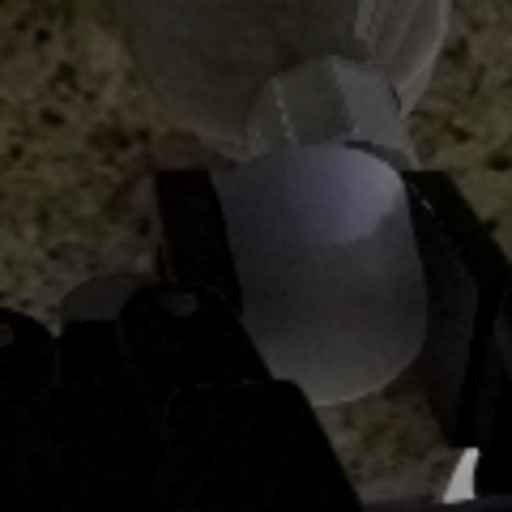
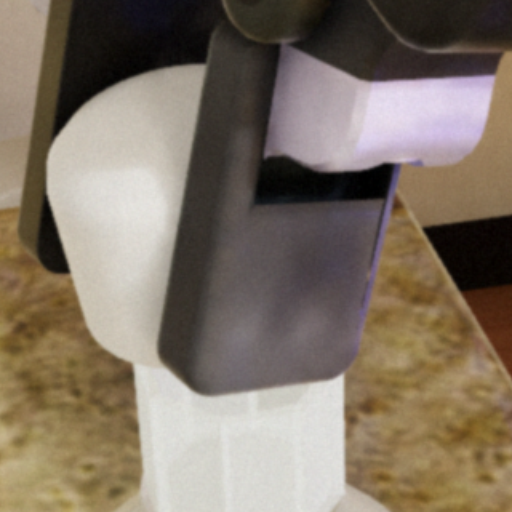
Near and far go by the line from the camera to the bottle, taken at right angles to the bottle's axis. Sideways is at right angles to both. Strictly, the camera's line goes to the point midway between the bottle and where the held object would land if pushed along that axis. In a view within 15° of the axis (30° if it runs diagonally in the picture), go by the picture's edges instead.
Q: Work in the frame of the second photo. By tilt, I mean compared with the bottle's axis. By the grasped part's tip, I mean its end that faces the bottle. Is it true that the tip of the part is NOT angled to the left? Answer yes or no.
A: yes
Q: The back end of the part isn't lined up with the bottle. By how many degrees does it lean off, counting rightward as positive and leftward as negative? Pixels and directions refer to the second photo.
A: -9°
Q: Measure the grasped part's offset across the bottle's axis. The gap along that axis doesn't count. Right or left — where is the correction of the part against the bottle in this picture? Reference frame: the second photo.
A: Right
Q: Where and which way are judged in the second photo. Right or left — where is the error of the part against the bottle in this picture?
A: Left
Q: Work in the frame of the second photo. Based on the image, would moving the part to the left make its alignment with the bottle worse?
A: Yes
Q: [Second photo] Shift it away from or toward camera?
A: Toward
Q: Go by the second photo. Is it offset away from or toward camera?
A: Away
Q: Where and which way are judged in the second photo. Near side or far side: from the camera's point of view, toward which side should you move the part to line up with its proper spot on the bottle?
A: Near side
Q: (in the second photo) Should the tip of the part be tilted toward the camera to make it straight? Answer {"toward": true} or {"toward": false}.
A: {"toward": true}
